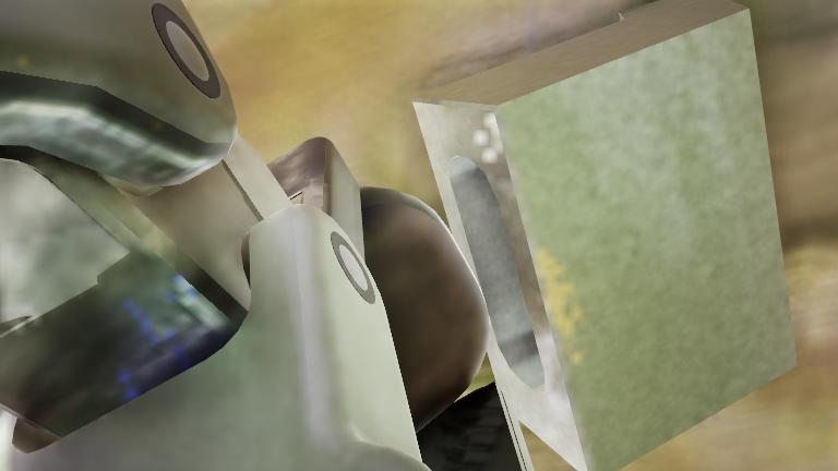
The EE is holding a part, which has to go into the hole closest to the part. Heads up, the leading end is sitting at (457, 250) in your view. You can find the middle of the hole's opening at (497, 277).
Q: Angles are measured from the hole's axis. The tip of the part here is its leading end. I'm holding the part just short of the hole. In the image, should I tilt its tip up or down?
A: Down
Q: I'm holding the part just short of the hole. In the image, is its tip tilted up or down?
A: Up
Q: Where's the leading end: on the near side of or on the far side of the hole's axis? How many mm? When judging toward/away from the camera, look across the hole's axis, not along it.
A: 0.6 mm to the far side
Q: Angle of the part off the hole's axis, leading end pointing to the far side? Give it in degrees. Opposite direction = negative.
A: -3
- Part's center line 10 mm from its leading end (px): (404, 291)
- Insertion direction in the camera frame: [0.88, -0.38, 0.28]
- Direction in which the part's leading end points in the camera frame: [0.78, -0.58, 0.25]
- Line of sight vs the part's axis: 74°
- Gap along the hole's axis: 3.7 mm
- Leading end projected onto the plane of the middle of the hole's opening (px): (478, 241)
